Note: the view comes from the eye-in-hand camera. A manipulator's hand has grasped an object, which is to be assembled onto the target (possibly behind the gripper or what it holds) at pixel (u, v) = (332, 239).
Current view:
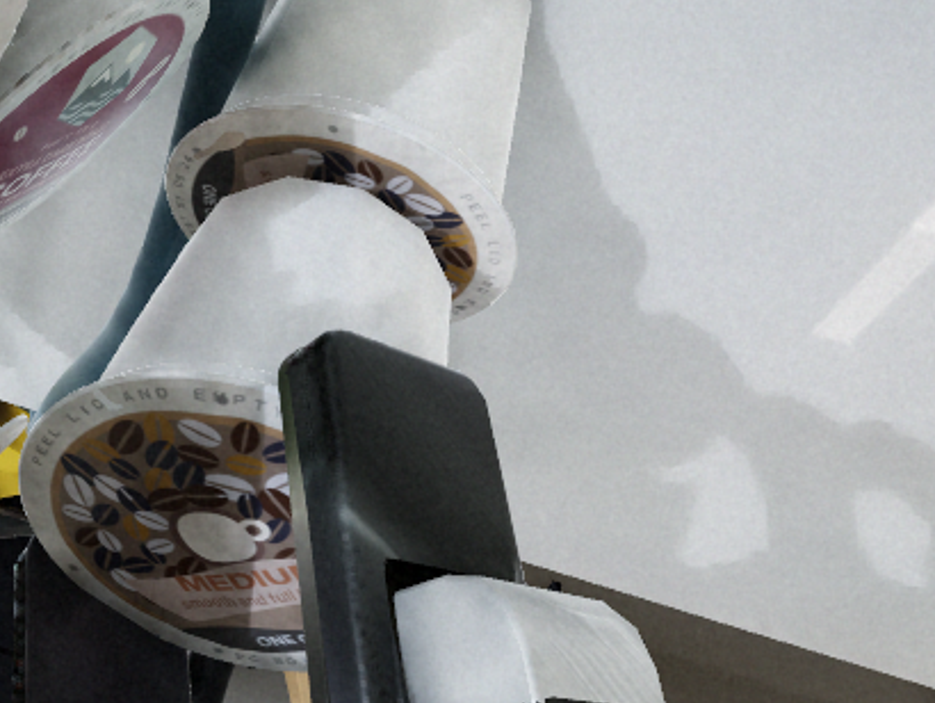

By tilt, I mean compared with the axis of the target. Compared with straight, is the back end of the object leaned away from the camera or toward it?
Toward the camera
